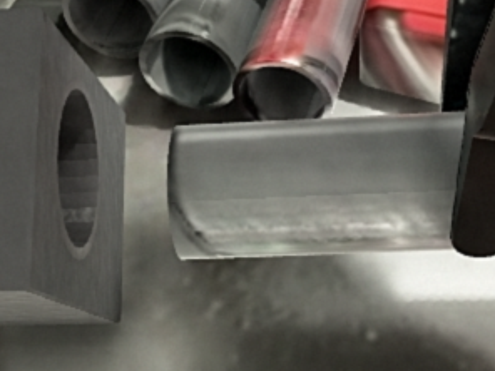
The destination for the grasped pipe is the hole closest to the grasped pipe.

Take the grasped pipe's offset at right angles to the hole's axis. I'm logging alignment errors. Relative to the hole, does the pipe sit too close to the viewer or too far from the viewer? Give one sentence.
It sits too far from the viewer.

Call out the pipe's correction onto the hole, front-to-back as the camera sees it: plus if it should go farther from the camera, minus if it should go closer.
-4.4 mm

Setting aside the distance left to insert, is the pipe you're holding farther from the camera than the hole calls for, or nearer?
Farther

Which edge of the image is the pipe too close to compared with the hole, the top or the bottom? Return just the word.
bottom

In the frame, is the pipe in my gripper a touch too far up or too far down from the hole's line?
down

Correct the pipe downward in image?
No
